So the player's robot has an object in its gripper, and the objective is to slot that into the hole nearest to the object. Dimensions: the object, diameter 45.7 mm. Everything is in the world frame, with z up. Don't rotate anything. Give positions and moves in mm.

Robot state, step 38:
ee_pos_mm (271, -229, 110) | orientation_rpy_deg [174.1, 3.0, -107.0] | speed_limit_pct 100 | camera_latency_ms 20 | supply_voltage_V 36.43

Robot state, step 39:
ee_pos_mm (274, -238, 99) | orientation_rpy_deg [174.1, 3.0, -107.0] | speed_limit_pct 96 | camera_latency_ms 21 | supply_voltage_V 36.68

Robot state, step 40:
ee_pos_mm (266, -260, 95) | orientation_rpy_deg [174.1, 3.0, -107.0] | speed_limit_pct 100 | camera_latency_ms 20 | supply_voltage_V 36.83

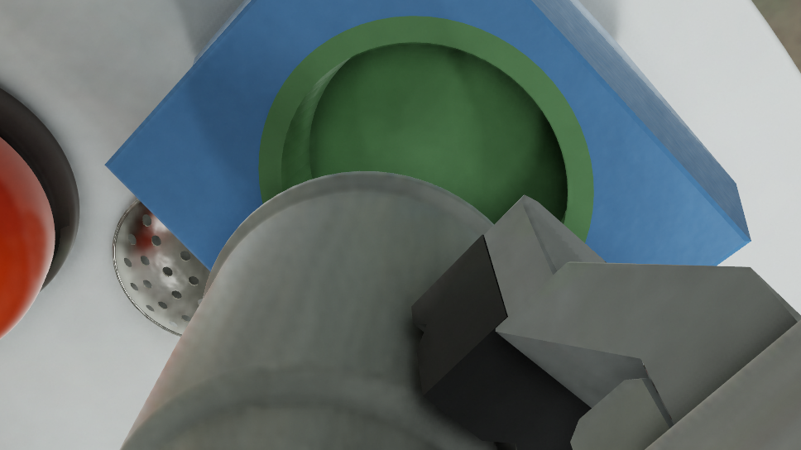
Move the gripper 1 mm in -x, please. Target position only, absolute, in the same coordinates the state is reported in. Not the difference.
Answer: (265, -260, 95)
